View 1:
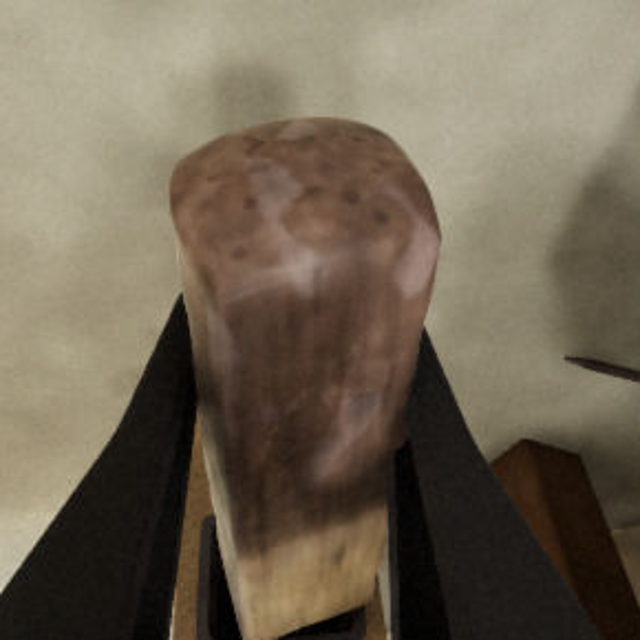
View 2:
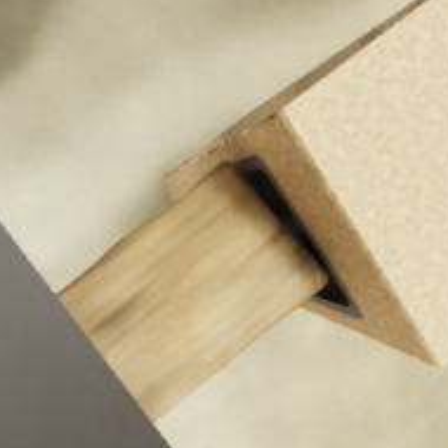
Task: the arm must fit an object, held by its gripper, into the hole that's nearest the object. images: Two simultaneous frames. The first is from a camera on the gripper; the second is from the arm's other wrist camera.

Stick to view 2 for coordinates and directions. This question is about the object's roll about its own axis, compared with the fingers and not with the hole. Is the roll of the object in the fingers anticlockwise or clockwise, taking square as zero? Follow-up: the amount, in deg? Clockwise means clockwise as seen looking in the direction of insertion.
19.3° anticlockwise
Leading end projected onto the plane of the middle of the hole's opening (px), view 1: (293, 574)
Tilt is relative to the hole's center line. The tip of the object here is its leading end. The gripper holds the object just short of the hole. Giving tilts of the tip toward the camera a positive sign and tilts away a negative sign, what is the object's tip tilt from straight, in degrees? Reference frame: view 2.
-2.7°
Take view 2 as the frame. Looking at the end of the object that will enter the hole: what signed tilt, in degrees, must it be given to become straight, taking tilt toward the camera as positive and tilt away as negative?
2.7°
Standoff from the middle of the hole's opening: 2.2 mm
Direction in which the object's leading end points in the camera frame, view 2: [0.78, -0.62, 0.05]
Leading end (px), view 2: (264, 230)
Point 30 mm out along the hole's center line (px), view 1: (281, 523)
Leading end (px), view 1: (293, 571)
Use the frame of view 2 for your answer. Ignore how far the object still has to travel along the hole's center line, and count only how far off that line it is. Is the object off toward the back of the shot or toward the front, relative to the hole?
Toward the front
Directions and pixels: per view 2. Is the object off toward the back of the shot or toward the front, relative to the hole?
Toward the front
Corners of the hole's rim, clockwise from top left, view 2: (217, 179), (262, 166), (355, 310), (290, 287)
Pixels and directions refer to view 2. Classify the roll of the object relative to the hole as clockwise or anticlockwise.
Anticlockwise
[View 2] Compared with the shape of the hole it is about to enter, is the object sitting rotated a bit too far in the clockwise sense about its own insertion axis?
No
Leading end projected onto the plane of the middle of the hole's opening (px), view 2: (271, 225)
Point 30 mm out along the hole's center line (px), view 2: (184, 307)
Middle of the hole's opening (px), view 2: (278, 237)
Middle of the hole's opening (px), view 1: (279, 574)
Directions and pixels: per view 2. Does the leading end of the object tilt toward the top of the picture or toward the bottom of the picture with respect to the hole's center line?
Up
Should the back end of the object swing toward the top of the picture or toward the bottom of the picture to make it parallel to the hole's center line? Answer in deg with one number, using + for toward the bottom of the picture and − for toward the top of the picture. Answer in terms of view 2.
-2.0
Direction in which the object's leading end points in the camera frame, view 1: [-0.04, 0.68, 0.73]
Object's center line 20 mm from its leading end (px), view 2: (202, 279)
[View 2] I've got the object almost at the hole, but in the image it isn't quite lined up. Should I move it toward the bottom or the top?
bottom
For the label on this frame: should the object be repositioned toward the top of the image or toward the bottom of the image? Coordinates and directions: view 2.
Bottom
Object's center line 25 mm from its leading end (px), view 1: (294, 533)
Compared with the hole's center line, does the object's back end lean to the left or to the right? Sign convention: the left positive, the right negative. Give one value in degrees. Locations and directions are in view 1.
0.9
